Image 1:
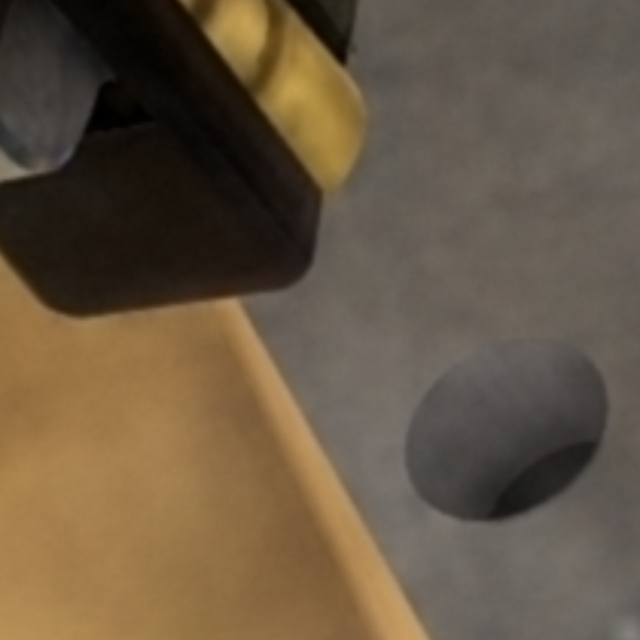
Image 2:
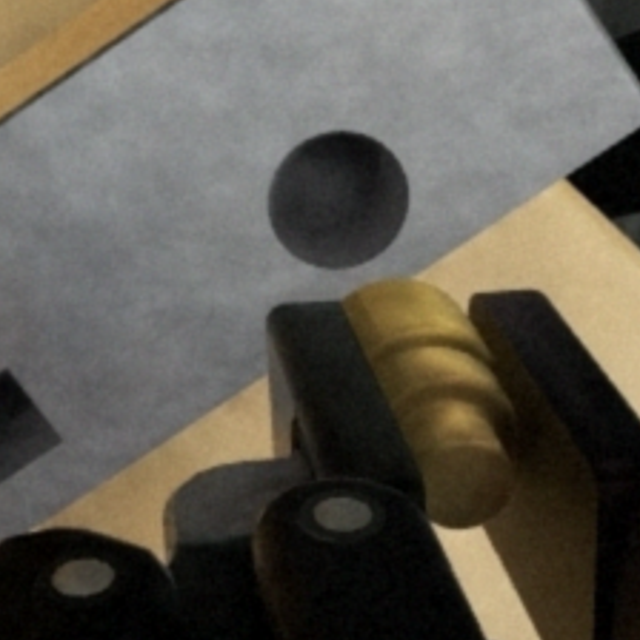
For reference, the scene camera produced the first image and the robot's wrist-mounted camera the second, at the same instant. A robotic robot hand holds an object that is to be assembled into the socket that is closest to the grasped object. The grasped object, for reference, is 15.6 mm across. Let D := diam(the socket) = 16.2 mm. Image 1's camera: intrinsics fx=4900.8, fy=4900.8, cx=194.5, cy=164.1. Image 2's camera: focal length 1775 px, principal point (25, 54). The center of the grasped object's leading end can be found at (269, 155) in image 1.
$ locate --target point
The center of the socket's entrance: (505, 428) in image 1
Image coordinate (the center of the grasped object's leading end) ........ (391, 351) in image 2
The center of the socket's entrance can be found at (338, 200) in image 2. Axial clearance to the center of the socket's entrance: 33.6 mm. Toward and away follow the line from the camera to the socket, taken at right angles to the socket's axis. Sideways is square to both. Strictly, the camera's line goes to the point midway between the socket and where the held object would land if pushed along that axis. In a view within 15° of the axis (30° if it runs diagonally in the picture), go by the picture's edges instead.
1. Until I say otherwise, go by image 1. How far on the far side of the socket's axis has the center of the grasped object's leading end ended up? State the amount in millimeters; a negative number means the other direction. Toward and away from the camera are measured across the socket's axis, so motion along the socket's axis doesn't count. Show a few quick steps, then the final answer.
Image 1: leading end at (269, 155), socket at (505, 428)
Image 2: leading end at (391, 351), socket at (338, 200)
Let g be the gap along the axis, d the offset away from image 1's camera, and s the offset to the right in image 1
s ≈ -2.0 mm
In image 1 it looks 25.0 mm out along the axis: 0.65 g + 0.76 d = 25.0
In image 2 it looks -3.9 mm across the axis (right is positive): -1.0 d - 0.08 s = -3.9
Solving: g = 33.7 mm, d = 4.1 mm
Answer: 4.1
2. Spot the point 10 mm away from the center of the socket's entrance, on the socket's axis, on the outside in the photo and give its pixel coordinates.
(452, 355)
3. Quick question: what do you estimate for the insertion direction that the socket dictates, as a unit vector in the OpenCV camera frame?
[0.43, 0.57, 0.70]
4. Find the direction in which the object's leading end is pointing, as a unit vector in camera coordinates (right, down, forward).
[0.49, 0.55, 0.67]
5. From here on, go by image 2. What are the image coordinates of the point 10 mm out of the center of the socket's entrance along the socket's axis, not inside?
(358, 229)
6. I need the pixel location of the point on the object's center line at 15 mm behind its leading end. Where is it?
(433, 429)
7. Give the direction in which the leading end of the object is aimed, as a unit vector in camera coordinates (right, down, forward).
[-0.04, -0.29, 0.96]
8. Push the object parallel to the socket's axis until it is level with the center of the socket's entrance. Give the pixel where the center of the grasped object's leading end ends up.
(320, 235)
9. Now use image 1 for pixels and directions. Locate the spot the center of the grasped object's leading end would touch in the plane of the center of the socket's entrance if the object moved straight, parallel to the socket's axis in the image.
(459, 411)
